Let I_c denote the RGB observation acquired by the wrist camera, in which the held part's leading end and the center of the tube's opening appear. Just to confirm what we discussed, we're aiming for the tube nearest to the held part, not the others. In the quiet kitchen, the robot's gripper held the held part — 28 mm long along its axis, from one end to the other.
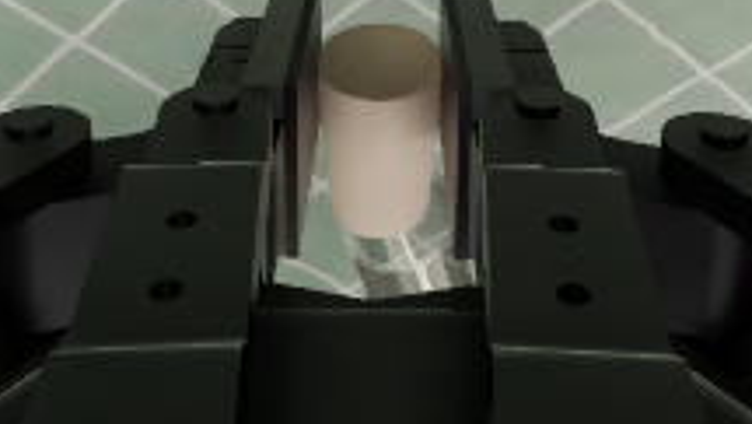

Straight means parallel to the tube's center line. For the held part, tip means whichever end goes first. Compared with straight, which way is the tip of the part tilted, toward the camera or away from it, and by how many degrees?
Toward the camera, 7.5°
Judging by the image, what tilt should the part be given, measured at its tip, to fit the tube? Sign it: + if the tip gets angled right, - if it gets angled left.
15.9°
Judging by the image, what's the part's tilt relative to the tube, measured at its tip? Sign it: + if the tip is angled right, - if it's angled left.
-15.9°
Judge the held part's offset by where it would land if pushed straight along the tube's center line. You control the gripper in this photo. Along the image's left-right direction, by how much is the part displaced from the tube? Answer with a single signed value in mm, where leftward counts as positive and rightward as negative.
+2.2 mm
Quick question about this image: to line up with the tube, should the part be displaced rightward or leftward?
It should be displaced rightward.
